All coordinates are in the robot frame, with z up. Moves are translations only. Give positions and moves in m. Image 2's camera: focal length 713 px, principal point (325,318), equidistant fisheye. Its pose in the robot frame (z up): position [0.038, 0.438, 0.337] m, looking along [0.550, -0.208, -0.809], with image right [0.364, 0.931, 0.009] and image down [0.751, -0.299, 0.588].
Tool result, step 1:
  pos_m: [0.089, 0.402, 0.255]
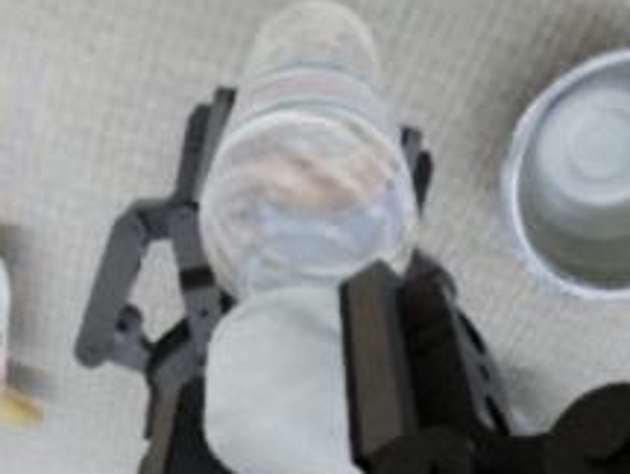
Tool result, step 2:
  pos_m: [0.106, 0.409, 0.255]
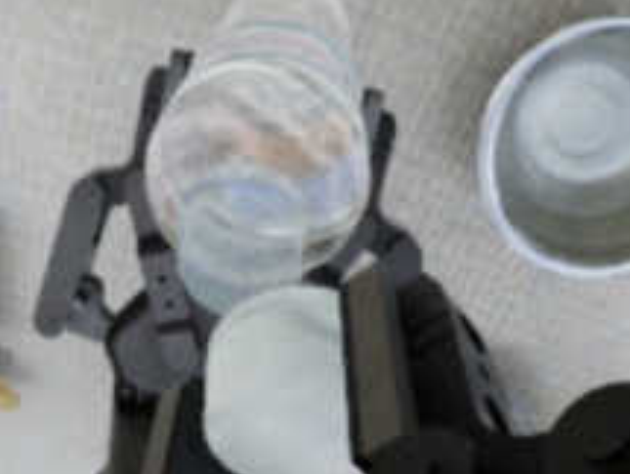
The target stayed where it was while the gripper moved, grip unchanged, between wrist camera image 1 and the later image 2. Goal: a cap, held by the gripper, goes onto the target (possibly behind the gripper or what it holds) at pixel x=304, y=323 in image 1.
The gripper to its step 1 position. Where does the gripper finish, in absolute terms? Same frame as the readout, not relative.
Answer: [0.089, 0.402, 0.255]
